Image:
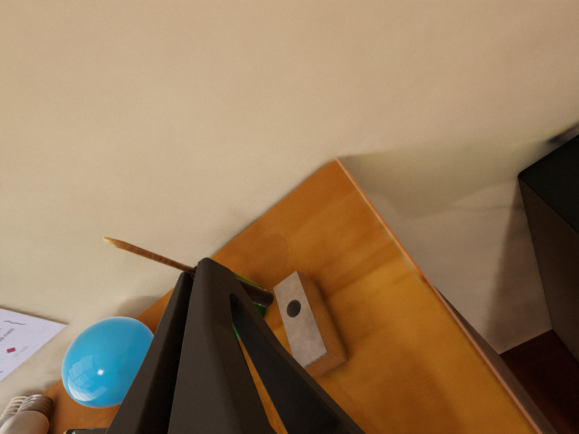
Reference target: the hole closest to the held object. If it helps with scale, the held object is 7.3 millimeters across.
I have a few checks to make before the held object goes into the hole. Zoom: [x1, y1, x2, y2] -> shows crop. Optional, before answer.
[220, 270, 320, 370]
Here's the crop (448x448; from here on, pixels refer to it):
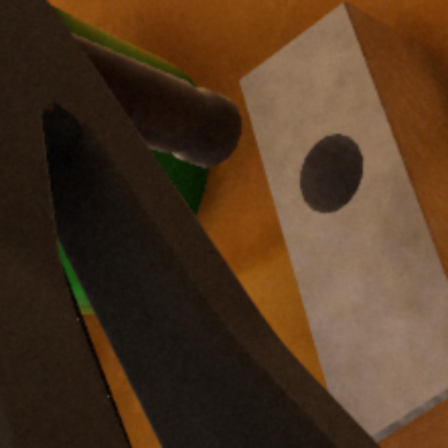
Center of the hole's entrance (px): (331, 173)
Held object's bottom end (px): (214, 131)
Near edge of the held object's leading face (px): (242, 144)
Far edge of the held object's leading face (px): (187, 119)
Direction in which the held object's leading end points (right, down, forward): [0.47, 0.41, 0.78]
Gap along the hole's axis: 19.1 mm
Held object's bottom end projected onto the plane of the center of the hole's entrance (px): (326, 182)
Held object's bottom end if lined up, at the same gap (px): (219, 121)
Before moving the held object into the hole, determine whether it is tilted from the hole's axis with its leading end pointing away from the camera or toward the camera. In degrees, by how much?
Away, 11.8°
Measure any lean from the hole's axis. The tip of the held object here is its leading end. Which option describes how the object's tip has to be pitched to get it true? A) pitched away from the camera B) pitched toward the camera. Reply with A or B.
B
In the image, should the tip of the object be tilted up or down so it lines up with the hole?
down
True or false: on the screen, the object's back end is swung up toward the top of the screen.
False
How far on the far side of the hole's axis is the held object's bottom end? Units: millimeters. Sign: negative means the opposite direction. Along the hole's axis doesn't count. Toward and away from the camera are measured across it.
0.1
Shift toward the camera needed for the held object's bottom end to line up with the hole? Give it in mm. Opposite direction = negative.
0.1
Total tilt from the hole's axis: 11.9°
